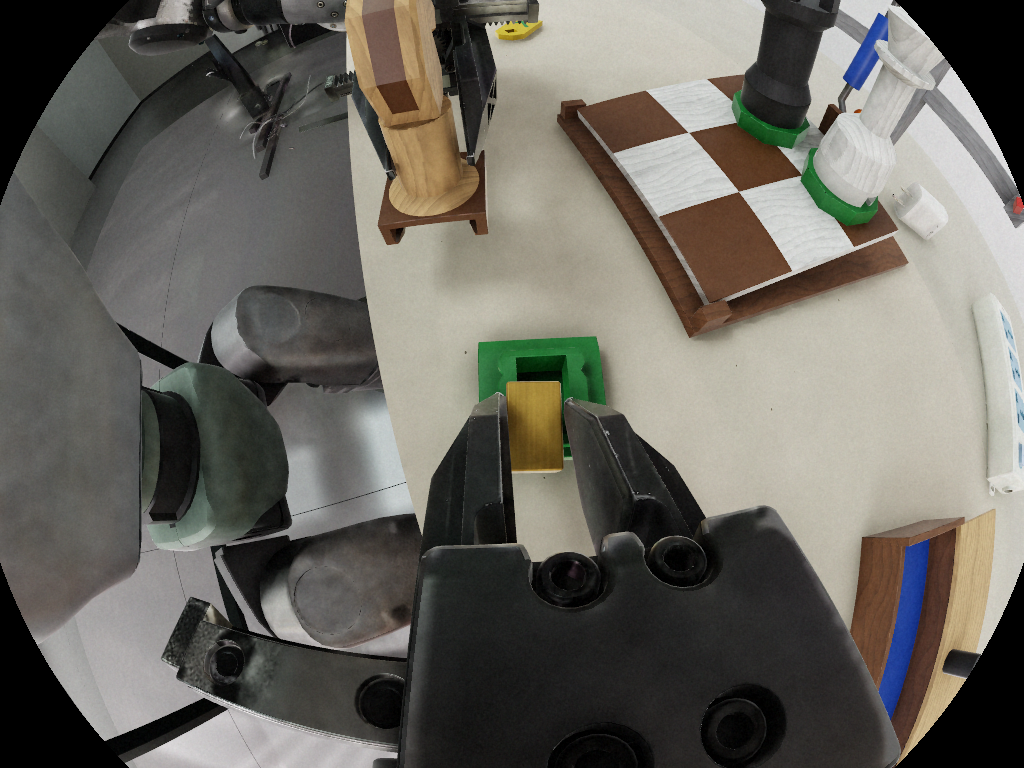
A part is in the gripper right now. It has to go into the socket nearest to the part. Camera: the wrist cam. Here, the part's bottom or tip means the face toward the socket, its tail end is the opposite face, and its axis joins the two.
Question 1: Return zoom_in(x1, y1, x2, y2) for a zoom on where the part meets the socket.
zoom_in(440, 310, 700, 570)
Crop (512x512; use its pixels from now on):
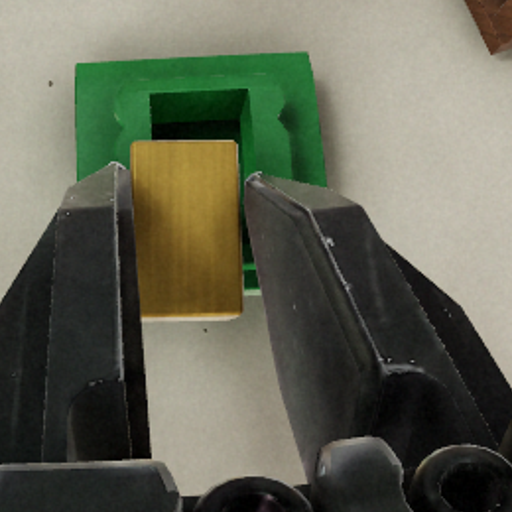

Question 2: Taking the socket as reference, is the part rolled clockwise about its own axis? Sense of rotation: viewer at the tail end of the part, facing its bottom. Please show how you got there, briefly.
Across its bottom, its midline runs from [131, 241] to [230, 240]
Matched to the socket, that would run from [132, 243] to [230, 238]
So it's rolled about 2° clockwise
=> yes

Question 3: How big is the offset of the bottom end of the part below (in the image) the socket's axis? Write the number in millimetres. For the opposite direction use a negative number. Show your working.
Bottom at [181, 241], socket at [204, 166]
Gap along the axis ≈ 1.9 mm
Pushed straight in, it lands at [181, 242]
Its miss has a component of 75.8 px down in the image
Scale that way ≈ 5.88 px/mm
Offset = 75.8 / 5.88 = 12.9 mm
=> 12.9

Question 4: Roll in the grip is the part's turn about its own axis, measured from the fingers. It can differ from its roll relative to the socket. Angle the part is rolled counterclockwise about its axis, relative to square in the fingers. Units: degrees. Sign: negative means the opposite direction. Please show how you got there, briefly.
Across its bottom, its midline runs from [131, 241] to [230, 240]
Square in the fingers, that would run from [132, 244] to [230, 237]
So it's rolled about 3° clockwise
=> -3

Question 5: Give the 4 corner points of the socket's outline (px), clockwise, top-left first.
[148, 93], [249, 87], [263, 244], [156, 251]

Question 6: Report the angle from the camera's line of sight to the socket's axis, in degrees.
15°

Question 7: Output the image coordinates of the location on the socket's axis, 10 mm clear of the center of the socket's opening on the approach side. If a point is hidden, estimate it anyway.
[208, 150]

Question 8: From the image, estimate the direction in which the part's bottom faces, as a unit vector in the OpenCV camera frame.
[0.00, 0.27, 0.96]
